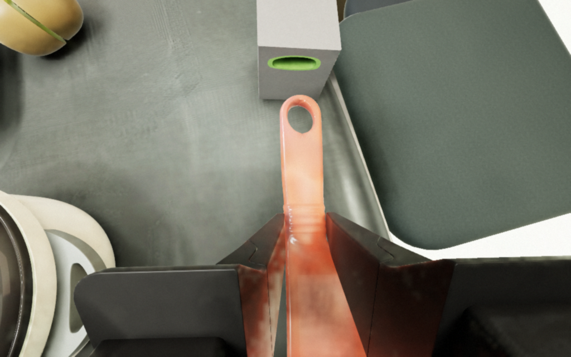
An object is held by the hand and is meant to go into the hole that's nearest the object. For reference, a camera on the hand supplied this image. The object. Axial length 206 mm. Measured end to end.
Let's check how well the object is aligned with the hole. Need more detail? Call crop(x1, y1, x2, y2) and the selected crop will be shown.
crop(200, 10, 480, 290)
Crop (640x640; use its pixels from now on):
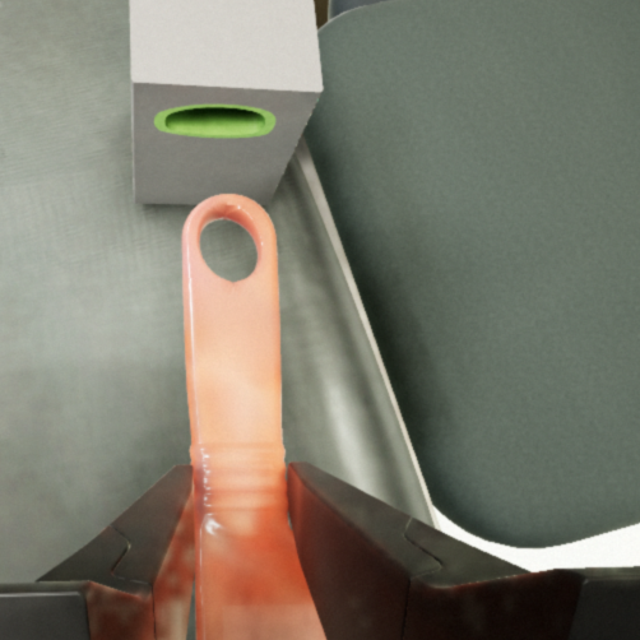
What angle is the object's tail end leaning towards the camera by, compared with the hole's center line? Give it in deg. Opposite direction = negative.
2.1
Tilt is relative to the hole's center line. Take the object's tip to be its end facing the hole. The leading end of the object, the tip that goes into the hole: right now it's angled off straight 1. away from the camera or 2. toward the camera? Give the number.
1
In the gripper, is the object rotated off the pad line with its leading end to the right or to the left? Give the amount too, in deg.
Left, 1.4°
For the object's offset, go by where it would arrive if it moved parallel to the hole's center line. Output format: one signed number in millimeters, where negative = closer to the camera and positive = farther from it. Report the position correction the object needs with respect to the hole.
-3.8
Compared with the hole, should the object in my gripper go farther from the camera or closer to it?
It should go closer to the camera.
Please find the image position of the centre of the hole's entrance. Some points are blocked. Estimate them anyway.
(215, 121)
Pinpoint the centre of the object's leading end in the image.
(227, 198)
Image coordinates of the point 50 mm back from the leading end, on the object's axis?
(240, 386)
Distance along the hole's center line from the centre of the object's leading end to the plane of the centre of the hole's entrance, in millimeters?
20.0 mm
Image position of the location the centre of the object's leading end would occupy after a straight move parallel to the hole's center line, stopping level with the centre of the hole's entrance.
(223, 131)
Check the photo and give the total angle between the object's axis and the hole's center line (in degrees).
2.2°
